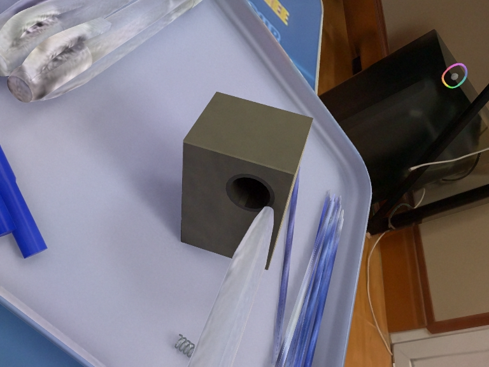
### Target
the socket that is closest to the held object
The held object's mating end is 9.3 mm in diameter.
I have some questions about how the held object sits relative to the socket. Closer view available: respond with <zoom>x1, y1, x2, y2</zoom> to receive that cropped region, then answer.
<zoom>170, 140, 360, 330</zoom>
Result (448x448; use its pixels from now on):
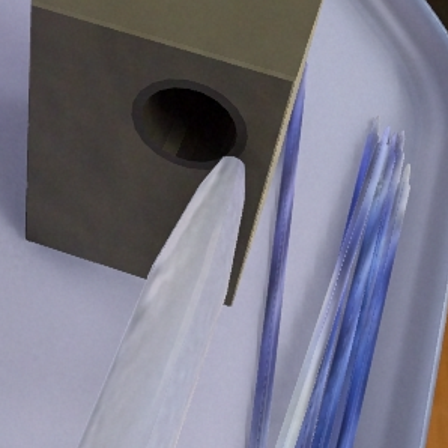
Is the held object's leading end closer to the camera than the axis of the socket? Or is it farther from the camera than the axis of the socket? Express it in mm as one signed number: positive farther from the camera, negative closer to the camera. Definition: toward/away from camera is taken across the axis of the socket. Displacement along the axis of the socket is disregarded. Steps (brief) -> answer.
Leading end at (232, 164), socket at (188, 125)
Gap along the axis ≈ 0.7 mm
Pushed straight in, it lands at (234, 160)
Its miss has a component of 15.5 px farther from the camera
Scale that way ≈ 5.38 px/mm
Offset = 15.5 / 5.38 = 2.9 mm
Final answer: +2.9
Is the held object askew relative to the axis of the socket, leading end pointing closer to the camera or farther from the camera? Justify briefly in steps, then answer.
Leading end at (232, 164)
30 mm back along its center line: (154, 372)
If it were straight, that would be at (163, 356)
The difference has a component of 20.5 px farther from the camera
At about 4.89 px/mm, that's 20.5 / 4.89 = 4.2 mm
Its tail end leans asin(4.2 / 30) = 8° that way, so its leading end points closer to the camera
Final answer: Closer
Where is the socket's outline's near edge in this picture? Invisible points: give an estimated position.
(200, 92)
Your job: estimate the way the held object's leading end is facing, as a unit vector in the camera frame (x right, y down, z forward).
[0.32, -0.73, 0.60]
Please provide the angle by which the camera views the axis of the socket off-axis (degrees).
46
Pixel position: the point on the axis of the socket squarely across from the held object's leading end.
(187, 129)
